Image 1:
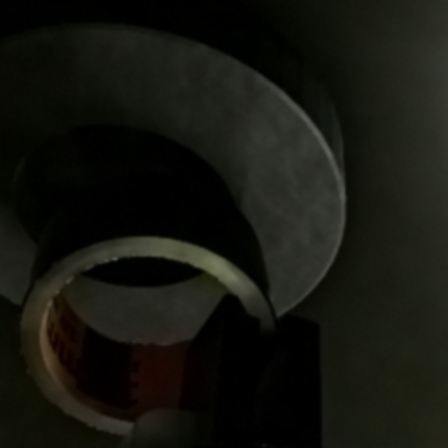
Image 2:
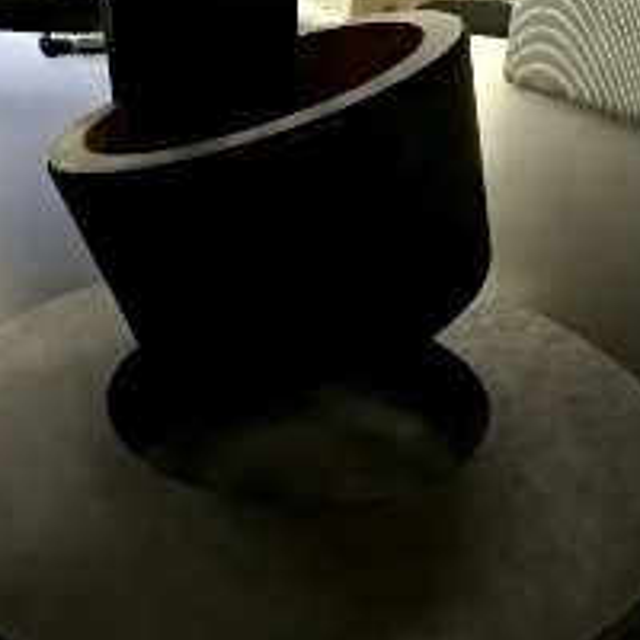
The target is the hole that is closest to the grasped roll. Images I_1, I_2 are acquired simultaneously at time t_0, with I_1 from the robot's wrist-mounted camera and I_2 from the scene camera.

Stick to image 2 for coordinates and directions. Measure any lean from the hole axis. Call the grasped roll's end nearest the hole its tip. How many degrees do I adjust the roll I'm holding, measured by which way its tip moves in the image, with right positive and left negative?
-17.7°

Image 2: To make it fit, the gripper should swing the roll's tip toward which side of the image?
Left

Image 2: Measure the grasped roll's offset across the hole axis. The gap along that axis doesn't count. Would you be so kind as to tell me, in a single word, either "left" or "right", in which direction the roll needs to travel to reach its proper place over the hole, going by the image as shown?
left

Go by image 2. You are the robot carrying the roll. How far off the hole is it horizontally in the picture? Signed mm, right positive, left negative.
+0.7 mm

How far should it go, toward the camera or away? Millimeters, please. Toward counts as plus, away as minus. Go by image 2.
+9.9 mm

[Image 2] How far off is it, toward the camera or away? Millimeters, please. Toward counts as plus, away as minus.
-9.9 mm

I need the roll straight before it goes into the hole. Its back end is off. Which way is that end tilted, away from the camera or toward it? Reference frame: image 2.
Toward the camera.

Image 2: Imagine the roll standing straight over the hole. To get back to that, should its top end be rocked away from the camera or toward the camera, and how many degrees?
Away from the camera, 7.0 degrees.
